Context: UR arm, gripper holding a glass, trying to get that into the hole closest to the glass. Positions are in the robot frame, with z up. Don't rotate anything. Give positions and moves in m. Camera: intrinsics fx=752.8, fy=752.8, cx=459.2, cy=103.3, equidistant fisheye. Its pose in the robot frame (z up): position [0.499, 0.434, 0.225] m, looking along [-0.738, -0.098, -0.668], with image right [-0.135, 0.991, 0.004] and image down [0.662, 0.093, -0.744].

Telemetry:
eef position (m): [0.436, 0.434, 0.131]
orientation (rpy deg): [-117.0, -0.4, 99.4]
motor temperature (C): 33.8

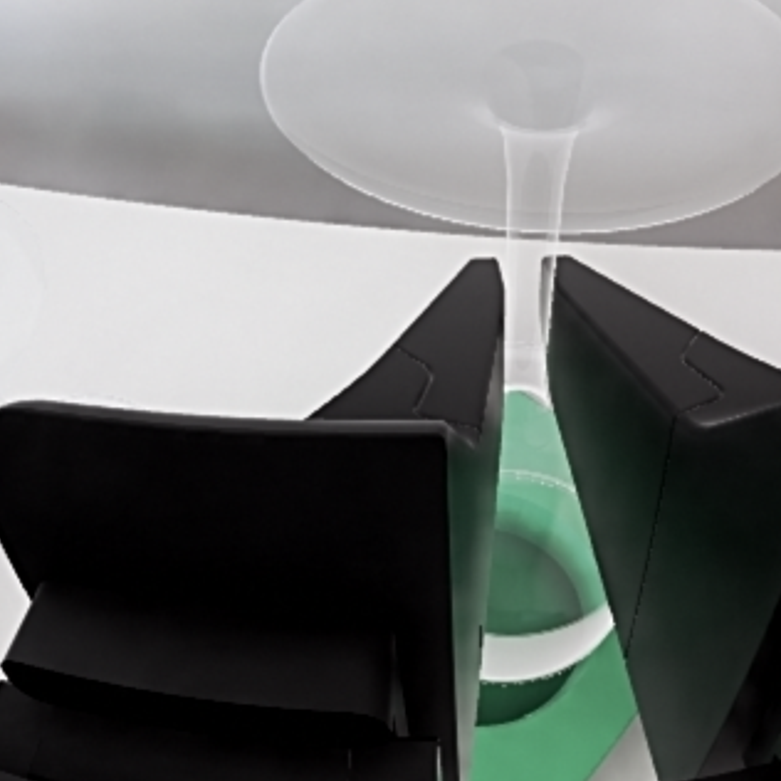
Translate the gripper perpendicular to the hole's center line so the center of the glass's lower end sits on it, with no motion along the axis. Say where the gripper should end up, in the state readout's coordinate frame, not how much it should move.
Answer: [0.443, 0.429, 0.131]
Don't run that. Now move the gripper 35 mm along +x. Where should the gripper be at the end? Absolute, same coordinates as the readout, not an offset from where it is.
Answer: [0.471, 0.434, 0.131]
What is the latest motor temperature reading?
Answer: 33.8 C
